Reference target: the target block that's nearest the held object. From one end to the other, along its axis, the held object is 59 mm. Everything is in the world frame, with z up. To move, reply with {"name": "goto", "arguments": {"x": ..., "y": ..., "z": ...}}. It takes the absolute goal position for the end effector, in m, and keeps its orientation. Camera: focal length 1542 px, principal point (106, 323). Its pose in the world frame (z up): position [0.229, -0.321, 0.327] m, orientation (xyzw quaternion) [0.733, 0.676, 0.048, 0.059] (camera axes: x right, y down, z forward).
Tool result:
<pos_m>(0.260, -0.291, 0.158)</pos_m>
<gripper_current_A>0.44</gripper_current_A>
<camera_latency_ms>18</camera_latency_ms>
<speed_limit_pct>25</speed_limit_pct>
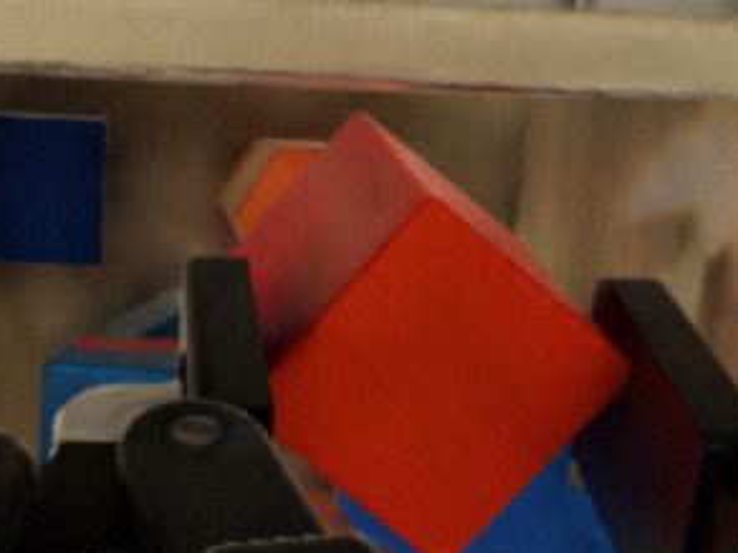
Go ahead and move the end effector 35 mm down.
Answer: {"name": "goto", "arguments": {"x": 0.260, "y": -0.291, "z": 0.123}}
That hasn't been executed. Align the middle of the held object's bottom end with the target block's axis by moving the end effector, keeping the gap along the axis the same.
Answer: {"name": "goto", "arguments": {"x": 0.260, "y": -0.291, "z": 0.158}}
